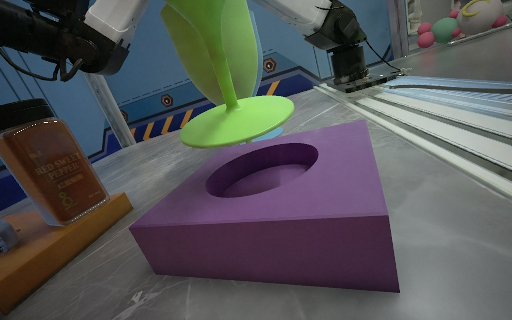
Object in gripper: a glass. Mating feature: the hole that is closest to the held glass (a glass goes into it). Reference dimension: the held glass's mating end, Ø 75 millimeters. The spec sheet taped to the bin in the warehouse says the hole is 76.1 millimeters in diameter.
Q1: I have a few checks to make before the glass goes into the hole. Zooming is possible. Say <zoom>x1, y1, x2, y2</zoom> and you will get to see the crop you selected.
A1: <zoom>110, 0, 410, 300</zoom>
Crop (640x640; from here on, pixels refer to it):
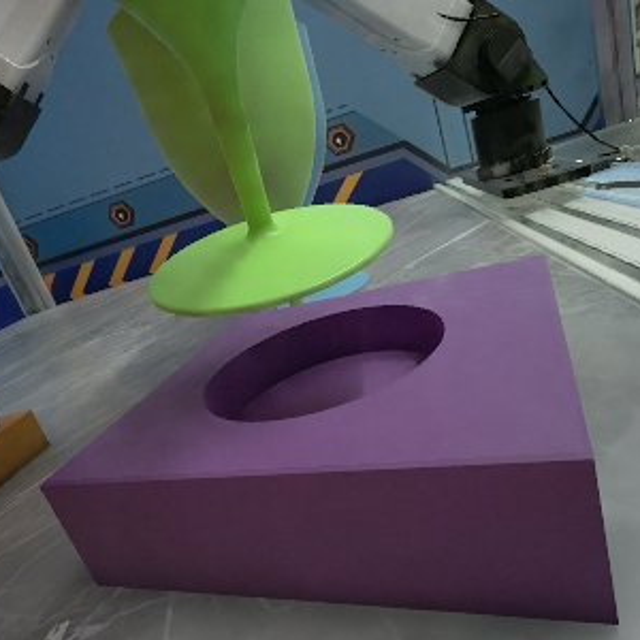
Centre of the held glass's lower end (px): (269, 254)
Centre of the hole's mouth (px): (320, 353)
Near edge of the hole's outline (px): (340, 405)
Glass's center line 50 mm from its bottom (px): (216, 73)
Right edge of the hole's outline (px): (437, 314)
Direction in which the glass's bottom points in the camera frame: [0.23, 0.84, 0.49]
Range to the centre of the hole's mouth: 15.7 cm
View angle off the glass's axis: 71 degrees
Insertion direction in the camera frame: [0.30, 0.90, 0.32]
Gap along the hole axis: 32 mm
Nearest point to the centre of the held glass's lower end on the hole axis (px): (286, 253)
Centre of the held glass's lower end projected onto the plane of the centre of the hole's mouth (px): (302, 350)
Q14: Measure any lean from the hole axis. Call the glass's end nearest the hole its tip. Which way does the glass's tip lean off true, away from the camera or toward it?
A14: Away
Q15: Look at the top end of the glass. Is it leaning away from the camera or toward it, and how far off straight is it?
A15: Toward the camera, 11 degrees
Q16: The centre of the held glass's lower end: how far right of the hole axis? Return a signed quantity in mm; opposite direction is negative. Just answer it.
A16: -5
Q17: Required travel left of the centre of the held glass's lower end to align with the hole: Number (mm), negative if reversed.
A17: -5
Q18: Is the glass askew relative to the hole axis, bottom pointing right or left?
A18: Left
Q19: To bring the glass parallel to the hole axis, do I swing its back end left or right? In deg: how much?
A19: Left, 2 degrees
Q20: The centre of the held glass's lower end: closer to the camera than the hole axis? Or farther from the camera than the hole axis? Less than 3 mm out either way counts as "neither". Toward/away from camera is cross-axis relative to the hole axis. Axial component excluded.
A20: Farther
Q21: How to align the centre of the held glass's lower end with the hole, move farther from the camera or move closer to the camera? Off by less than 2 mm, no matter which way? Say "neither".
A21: Closer
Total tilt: 11 degrees
